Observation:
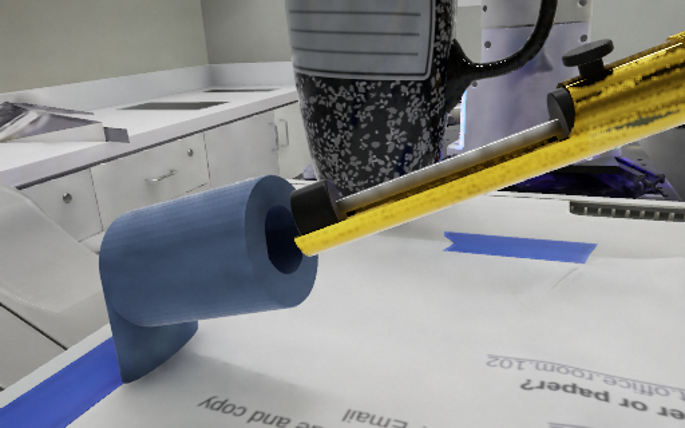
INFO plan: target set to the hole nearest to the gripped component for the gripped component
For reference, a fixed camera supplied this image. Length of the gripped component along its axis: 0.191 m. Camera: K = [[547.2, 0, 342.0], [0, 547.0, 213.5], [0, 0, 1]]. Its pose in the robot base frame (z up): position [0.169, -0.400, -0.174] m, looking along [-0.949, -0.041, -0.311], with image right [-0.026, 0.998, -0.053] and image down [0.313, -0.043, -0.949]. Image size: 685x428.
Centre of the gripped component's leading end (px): (299, 225)
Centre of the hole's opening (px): (285, 240)
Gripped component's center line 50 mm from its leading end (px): (487, 156)
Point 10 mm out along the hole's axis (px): (317, 233)
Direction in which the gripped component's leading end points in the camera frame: [-0.92, 0.34, 0.21]
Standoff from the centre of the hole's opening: 6.2 mm
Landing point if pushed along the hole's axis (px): (279, 229)
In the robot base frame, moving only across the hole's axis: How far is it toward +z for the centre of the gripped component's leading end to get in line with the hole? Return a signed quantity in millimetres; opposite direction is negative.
-3.1
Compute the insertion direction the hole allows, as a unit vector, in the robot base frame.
[-0.32, -0.91, -0.26]
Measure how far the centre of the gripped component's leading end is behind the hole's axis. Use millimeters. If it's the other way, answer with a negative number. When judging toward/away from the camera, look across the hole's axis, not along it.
-1.8
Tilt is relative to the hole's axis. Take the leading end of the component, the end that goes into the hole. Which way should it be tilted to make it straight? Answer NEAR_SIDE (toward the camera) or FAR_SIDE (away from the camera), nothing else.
FAR_SIDE
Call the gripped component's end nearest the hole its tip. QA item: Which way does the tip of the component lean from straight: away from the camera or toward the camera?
The tip leans 13° toward the camera.
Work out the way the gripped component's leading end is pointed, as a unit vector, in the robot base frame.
[-0.07, -0.94, -0.34]
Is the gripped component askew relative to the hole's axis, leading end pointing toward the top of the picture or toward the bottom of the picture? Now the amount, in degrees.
Down, 8°
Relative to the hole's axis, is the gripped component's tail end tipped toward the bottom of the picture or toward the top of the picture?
Up
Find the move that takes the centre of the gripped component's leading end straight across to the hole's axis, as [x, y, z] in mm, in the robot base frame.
[-0.7, 1.1, -3.1]
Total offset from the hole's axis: 3.4 mm
